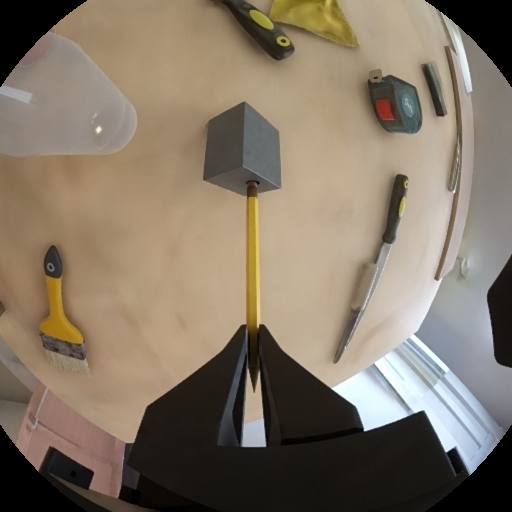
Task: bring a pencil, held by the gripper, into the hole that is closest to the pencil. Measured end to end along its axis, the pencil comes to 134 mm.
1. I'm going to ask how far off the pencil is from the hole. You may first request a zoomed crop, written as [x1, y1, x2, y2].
[190, 150, 290, 250]
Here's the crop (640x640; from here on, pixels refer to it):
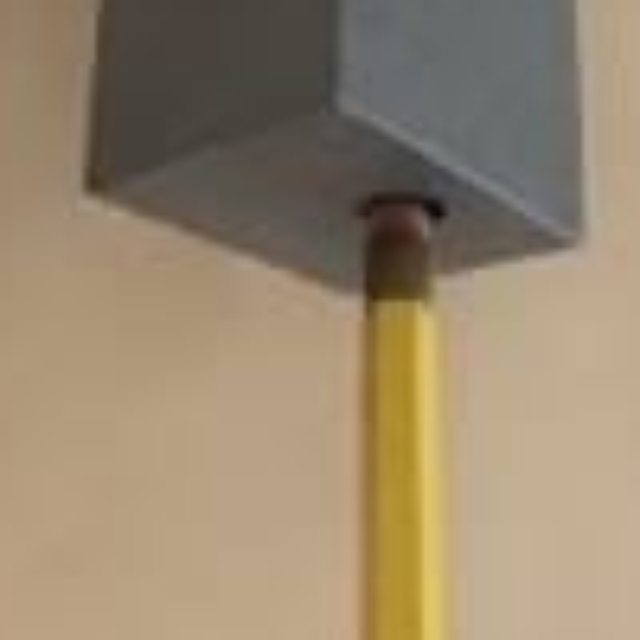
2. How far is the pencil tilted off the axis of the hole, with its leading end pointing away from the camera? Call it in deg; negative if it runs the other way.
17.8
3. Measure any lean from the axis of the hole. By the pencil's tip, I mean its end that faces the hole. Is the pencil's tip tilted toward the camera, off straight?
No.
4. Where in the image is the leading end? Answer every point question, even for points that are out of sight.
(397, 217)
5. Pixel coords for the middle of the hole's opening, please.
(401, 211)
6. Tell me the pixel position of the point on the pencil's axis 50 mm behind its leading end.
(400, 631)
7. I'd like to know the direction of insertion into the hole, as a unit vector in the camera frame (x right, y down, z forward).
[0.00, -1.00, 0.04]
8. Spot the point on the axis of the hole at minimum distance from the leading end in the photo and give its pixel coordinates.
(400, 220)
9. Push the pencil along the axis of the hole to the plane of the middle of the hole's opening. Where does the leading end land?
(397, 208)
